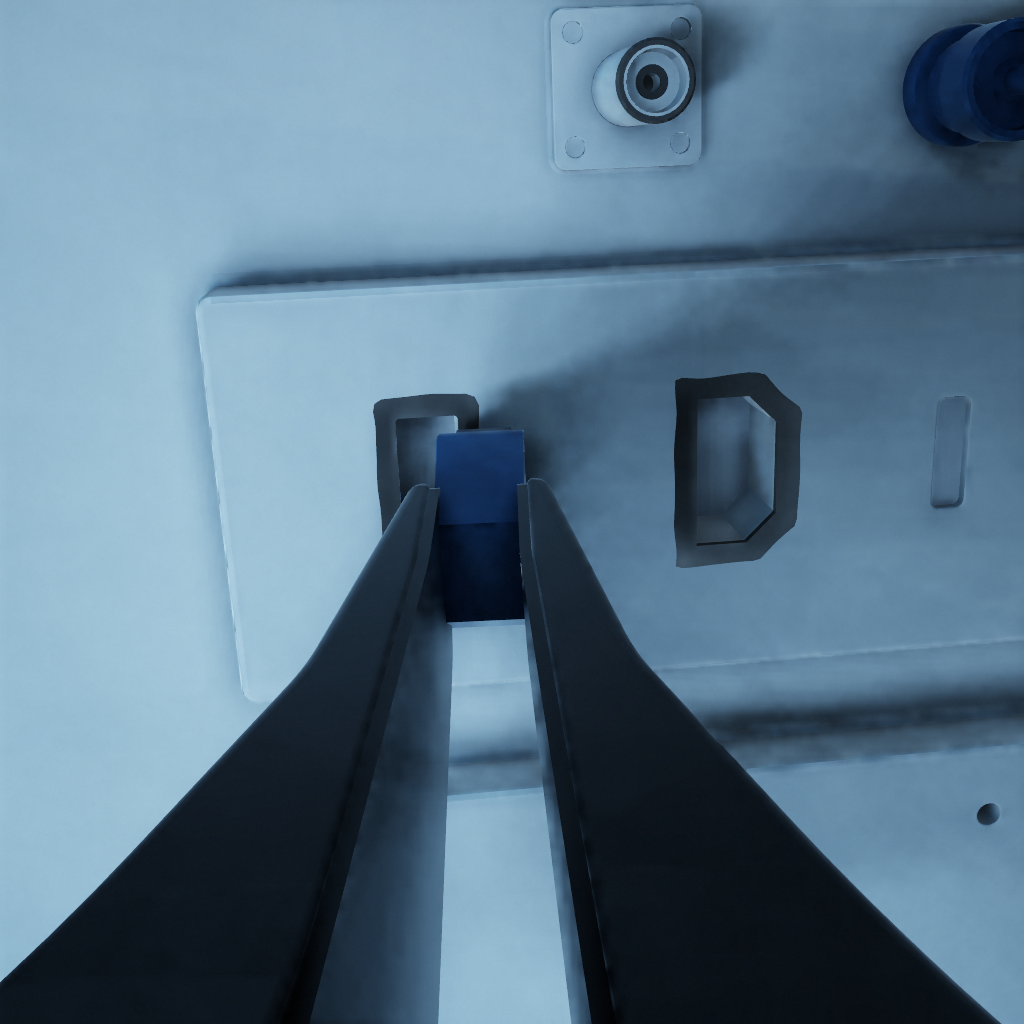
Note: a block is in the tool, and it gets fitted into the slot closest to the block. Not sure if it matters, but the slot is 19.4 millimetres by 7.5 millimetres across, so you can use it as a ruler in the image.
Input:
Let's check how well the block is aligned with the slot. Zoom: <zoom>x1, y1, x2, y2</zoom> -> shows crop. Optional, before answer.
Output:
<zoom>320, 380, 590, 650</zoom>
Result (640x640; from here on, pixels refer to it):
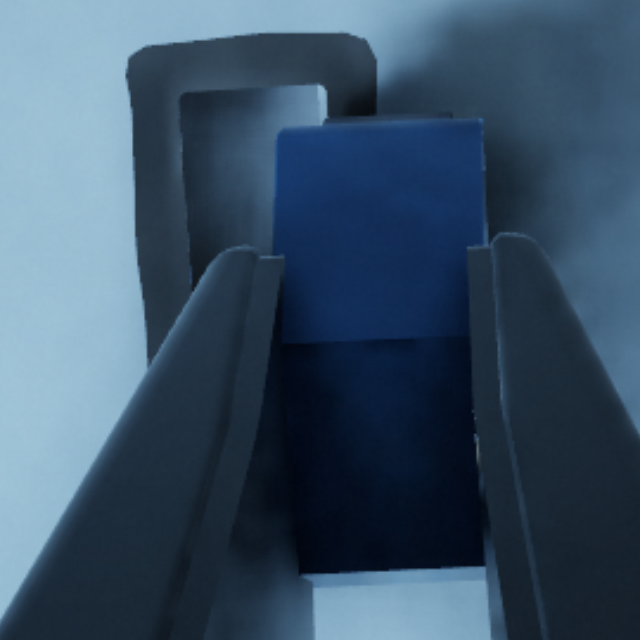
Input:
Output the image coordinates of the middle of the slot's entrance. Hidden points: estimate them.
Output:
(264, 276)
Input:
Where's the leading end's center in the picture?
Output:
(398, 298)
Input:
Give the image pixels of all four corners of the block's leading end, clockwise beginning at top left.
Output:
(323, 118), (452, 111), (470, 473), (345, 478)
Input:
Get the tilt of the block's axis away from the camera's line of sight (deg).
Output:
14°
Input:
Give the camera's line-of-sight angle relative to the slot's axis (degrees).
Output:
16°
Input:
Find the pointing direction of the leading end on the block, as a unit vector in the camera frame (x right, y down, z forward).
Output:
[0.00, -0.24, 0.97]
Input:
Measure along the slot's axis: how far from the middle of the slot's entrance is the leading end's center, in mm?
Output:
3 mm
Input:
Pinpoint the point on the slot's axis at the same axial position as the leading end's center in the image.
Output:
(266, 292)
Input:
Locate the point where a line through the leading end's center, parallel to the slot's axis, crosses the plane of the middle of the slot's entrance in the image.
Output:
(393, 281)
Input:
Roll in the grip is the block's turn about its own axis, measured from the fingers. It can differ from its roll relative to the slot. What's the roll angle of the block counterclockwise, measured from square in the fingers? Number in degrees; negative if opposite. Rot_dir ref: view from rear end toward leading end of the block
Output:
-1
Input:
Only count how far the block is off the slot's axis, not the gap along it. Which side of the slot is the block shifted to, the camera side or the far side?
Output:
The far side, 2 mm.
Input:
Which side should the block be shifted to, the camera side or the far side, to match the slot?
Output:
The camera side, 2 mm.
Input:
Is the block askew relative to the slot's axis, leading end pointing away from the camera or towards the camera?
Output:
away
